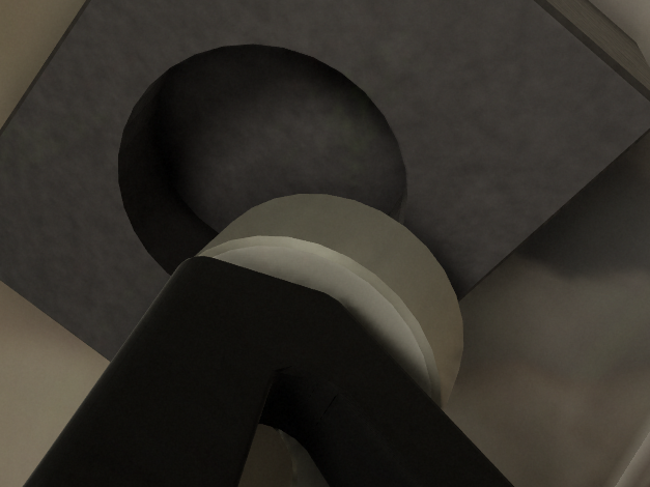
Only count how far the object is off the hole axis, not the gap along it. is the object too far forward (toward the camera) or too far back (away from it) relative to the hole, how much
too far back, 6 mm

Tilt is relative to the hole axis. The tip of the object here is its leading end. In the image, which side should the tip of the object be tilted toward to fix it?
Left

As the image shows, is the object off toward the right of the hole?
Yes

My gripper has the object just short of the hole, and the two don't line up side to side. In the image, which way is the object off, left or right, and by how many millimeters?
Right, 12 mm
